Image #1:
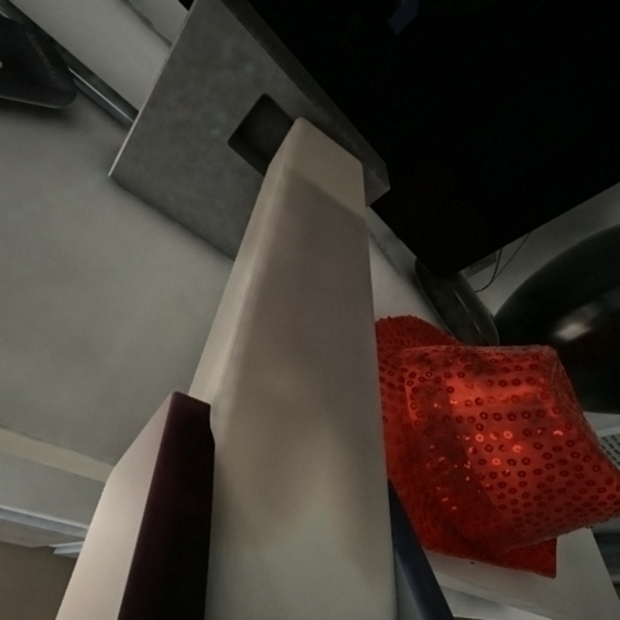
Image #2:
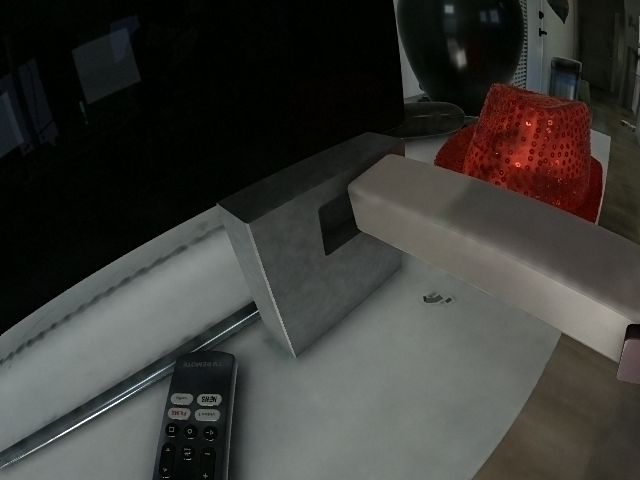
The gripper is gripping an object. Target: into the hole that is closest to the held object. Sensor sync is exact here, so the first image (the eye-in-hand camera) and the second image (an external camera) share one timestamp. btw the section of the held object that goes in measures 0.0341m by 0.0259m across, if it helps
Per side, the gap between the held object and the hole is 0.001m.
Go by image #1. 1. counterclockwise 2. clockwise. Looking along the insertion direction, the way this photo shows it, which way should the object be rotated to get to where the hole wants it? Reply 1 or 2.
2
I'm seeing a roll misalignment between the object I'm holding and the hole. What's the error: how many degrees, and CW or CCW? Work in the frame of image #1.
10° CCW
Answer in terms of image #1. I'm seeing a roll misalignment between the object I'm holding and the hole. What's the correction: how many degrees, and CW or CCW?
10° CW
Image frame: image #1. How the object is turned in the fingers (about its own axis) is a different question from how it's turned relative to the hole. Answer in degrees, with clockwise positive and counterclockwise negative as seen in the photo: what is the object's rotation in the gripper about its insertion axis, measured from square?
-5°
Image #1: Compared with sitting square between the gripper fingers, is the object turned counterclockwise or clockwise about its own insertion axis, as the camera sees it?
Counterclockwise
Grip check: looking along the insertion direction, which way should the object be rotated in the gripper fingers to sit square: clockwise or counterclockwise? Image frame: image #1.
Clockwise
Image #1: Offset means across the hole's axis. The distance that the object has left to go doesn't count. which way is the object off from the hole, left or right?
right
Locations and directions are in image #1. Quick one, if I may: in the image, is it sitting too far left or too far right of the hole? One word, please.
right
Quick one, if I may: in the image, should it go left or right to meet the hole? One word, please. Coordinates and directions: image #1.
left
